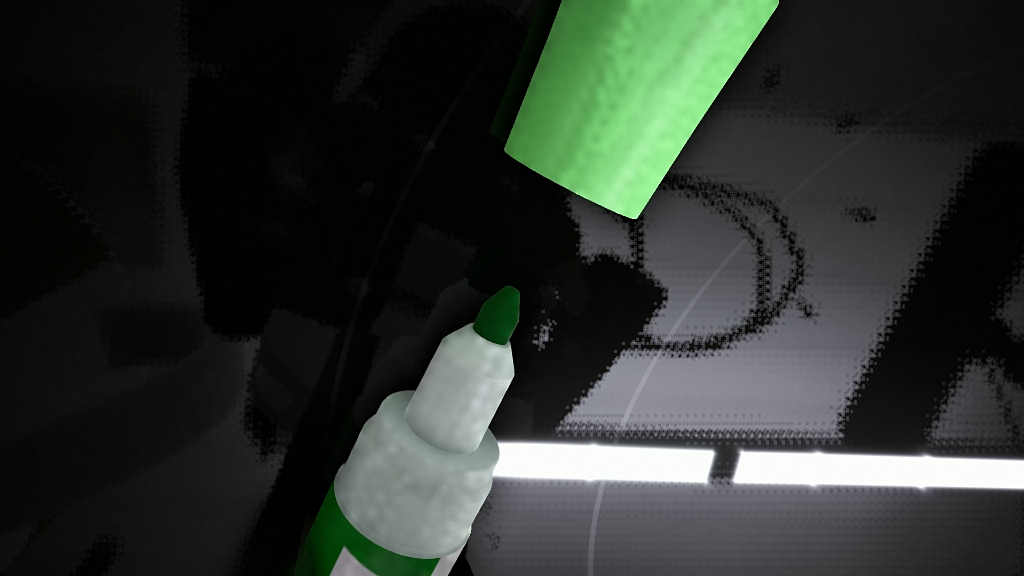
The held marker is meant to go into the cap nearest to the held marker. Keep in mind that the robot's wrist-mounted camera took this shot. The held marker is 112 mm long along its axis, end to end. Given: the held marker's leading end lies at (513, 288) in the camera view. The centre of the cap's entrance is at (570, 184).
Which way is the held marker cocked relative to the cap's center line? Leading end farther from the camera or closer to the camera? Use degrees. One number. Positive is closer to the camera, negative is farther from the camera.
-1
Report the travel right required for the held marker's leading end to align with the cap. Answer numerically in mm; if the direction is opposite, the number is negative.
0
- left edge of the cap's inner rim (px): (510, 152)
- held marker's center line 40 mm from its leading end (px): (374, 561)
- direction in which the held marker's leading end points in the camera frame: [0.44, -0.87, -0.24]
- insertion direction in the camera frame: [0.44, -0.86, -0.26]
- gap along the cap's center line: 13 mm
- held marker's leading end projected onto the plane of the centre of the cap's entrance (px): (568, 182)
